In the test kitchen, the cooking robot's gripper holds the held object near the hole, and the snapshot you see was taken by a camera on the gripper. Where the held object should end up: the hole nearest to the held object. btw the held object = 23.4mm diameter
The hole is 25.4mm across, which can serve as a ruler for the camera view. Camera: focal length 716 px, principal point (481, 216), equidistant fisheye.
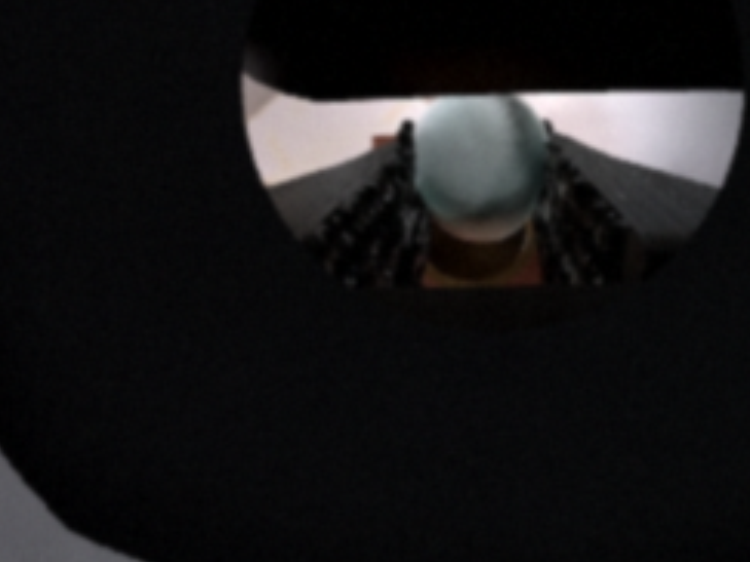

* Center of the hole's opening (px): (471, 220)
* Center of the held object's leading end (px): (481, 183)
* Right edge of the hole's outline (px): (531, 220)
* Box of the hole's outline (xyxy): [411, 161, 531, 280]
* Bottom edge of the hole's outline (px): (471, 281)
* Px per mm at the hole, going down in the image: 4.7
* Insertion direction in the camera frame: [0.00, 0.12, 0.99]
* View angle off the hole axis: 6.4 degrees
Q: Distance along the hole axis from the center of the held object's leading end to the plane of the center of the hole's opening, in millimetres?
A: Can't tell exactly from nearly end-on: roughly 3 to 19 mm. A side view would settle it.
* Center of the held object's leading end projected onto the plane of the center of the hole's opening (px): (481, 190)
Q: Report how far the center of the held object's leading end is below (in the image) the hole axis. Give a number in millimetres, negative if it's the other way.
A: -6
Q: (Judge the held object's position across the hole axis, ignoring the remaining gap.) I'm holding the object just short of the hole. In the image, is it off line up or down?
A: up
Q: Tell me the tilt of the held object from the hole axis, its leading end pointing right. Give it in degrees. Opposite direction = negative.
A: 1.2
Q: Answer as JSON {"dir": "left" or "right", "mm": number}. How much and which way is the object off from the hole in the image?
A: {"dir": "right", "mm": 2}
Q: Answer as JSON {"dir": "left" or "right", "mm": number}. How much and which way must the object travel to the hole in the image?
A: {"dir": "left", "mm": 2}
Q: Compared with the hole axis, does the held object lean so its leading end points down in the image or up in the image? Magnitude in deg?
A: Down, 2.9 degrees
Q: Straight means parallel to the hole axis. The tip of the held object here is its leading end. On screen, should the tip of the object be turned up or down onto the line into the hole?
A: up
